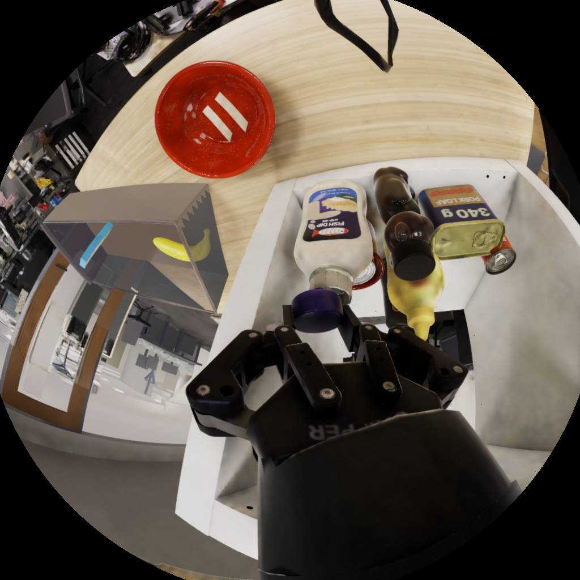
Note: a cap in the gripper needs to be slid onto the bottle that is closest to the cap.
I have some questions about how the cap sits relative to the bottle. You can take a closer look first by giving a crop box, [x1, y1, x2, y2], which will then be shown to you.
[260, 240, 390, 370]
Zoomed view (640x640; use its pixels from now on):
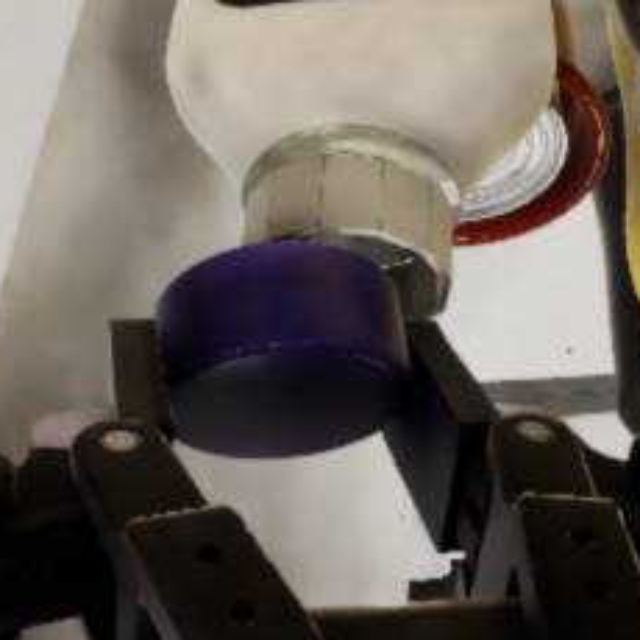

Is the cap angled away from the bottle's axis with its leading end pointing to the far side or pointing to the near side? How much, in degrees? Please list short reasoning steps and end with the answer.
If it were straight, the cap would be seen about 61° from end-on
It's seen about 60° from end-on
Its tail end leans 61 - 60 = 1° to the near side, so its leading end points to the far side
Answer: 1 degree to the far side

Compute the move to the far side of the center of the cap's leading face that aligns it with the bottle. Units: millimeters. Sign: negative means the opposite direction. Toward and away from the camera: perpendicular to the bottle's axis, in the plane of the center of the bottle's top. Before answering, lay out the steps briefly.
Leading end at (274, 312), bottle at (344, 288)
Gap along the axis ≈ 7.2 mm
Pushed straight on, it lands at (278, 273)
Its miss has a component of 8.6 px to the near side
Scale that way ≈ 3.09 px/mm
Offset = 8.6 / 3.09 = 2.8 mm
Answer: 2.8
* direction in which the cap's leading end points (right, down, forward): [-0.03, -0.83, 0.56]
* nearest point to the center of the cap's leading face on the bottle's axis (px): (341, 326)
